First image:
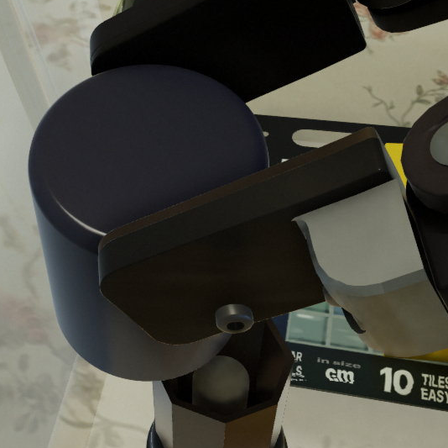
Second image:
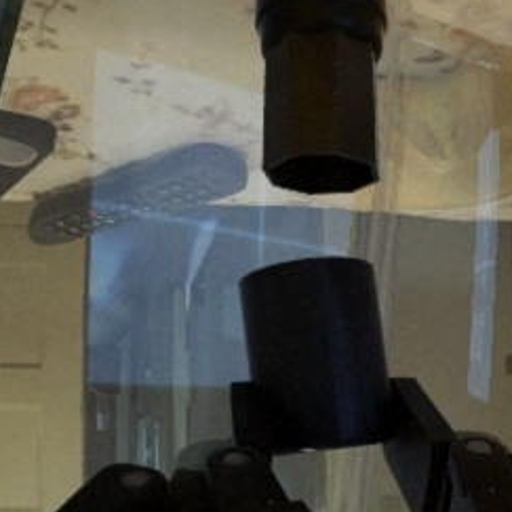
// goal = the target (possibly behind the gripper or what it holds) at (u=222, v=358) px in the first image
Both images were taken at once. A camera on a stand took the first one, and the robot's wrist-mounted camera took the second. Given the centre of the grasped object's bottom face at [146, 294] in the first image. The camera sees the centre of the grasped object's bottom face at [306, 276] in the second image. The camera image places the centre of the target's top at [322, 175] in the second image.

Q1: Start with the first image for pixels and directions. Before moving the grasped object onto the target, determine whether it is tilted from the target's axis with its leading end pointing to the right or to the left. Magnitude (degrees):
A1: Left, 3 degrees
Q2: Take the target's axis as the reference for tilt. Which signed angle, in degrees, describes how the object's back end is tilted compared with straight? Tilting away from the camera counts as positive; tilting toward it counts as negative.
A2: -8°
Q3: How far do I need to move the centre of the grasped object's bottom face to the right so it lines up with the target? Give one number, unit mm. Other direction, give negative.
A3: 14.6
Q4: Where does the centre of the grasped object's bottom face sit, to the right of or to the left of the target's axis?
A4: Left
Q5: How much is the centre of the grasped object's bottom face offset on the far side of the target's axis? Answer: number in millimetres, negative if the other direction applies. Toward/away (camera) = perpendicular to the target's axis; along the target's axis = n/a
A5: 0.5
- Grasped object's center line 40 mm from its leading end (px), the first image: [146, 166]
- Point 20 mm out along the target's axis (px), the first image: [226, 303]
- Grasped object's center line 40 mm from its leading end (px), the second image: [326, 433]
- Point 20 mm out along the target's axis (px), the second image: [322, 254]
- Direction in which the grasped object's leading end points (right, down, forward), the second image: [-0.12, -0.99, 0.08]
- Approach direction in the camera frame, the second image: [0.02, -1.00, 0.06]
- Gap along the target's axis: 22.1 mm
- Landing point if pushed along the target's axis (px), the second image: [306, 194]
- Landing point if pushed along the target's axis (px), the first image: [151, 355]
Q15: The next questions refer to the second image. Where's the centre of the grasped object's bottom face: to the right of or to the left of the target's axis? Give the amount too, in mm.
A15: Left, 3.9 mm
